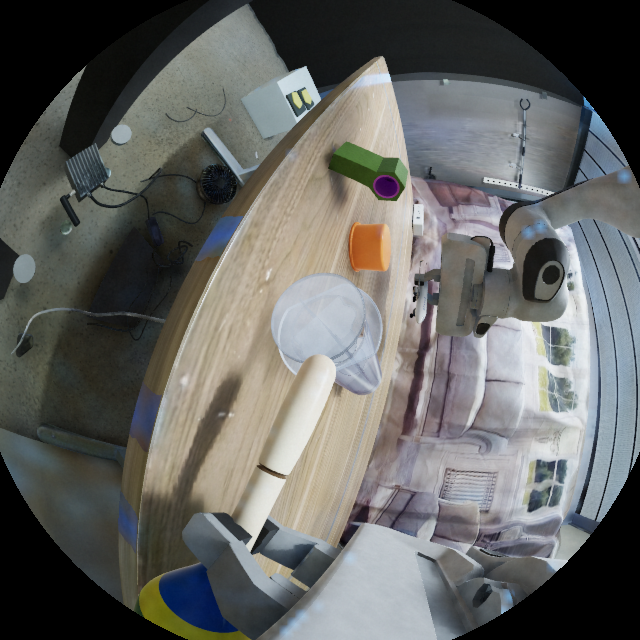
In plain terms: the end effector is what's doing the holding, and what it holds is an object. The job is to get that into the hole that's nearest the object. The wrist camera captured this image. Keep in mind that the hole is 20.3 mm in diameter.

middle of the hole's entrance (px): x=386, y=186
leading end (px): x=325, y=357
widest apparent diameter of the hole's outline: 23 px
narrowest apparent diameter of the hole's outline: 19 px
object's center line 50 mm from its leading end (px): x=277, y=458
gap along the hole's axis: 165.2 mm
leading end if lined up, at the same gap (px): x=326, y=354
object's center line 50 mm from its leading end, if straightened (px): x=283, y=461
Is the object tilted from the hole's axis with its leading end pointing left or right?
right
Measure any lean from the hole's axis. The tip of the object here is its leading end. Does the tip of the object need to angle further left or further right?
Further left
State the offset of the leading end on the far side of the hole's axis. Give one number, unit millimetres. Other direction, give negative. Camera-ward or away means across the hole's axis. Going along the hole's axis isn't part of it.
3.3
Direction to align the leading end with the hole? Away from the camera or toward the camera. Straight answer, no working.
toward
